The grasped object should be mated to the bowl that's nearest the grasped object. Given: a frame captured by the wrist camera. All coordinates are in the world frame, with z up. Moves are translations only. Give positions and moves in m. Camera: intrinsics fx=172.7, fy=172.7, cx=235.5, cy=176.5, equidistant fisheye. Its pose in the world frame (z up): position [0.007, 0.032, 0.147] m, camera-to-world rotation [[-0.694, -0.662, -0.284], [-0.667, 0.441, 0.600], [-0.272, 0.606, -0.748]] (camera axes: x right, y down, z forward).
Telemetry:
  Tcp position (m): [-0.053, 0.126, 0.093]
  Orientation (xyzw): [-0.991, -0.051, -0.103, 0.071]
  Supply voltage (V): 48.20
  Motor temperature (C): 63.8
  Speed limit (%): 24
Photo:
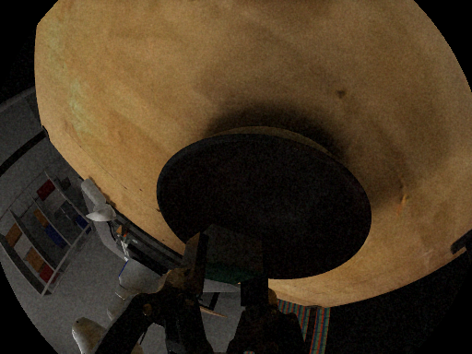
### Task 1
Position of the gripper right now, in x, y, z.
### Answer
[-0.053, 0.126, 0.093]
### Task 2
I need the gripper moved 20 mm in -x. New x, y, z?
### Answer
[-0.073, 0.126, 0.093]
